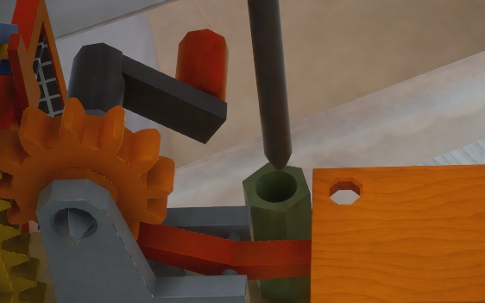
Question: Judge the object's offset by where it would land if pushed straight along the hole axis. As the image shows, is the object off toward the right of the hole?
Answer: Yes

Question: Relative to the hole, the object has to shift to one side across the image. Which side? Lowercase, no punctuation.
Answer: left

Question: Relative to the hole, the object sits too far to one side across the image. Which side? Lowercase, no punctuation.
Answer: right

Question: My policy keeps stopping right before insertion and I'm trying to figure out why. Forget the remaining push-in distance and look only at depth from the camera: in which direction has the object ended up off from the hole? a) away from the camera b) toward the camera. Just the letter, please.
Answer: b
